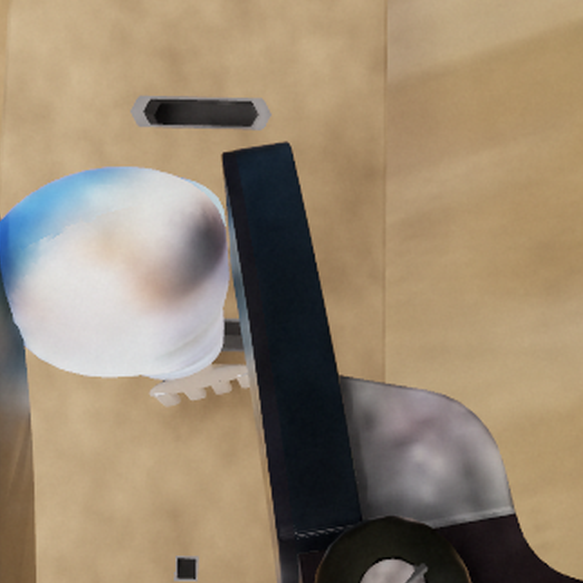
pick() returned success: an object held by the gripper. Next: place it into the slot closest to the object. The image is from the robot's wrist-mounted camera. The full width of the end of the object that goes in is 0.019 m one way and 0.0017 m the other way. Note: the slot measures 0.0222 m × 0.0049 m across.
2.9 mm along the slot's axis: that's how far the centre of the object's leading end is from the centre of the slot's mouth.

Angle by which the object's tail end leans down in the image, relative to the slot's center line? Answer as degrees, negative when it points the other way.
-14
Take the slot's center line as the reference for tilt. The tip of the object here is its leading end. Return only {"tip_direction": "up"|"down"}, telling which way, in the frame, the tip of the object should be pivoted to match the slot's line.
{"tip_direction": "up"}
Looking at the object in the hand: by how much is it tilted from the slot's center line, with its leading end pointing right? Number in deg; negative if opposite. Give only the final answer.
1
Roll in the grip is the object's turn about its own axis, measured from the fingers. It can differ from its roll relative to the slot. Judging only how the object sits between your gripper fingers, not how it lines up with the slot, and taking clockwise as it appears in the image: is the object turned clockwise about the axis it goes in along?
No
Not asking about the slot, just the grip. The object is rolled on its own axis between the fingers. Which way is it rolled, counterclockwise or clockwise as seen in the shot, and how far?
Counterclockwise, 3°
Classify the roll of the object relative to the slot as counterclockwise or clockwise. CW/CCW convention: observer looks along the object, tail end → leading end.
Counterclockwise
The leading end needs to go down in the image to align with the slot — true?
No
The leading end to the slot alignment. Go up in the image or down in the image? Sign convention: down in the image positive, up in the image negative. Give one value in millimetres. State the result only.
-9.9
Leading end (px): (210, 392)
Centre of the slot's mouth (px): (193, 333)
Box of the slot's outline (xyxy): [135, 319, 253, 348]
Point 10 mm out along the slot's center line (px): (189, 340)
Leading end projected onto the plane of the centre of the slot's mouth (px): (211, 389)
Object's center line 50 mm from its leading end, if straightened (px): (190, 445)
